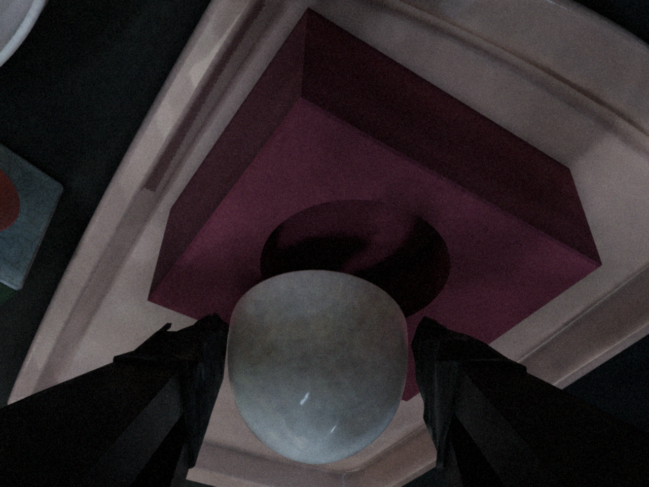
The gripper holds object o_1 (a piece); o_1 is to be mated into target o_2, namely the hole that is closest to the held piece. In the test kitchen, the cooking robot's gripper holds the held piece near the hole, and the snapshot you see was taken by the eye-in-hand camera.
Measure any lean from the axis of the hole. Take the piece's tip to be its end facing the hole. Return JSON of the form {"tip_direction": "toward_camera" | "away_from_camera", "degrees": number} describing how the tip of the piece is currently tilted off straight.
{"tip_direction": "away_from_camera", "degrees": 2}

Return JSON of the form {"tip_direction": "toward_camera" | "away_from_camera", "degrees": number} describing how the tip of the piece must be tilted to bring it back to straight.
{"tip_direction": "toward_camera", "degrees": 2}

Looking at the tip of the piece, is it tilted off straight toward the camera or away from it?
Away

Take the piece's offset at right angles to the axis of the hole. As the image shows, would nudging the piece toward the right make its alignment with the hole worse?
No

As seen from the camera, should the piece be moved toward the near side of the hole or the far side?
near

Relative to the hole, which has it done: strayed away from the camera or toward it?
away

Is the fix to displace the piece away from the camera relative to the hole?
No
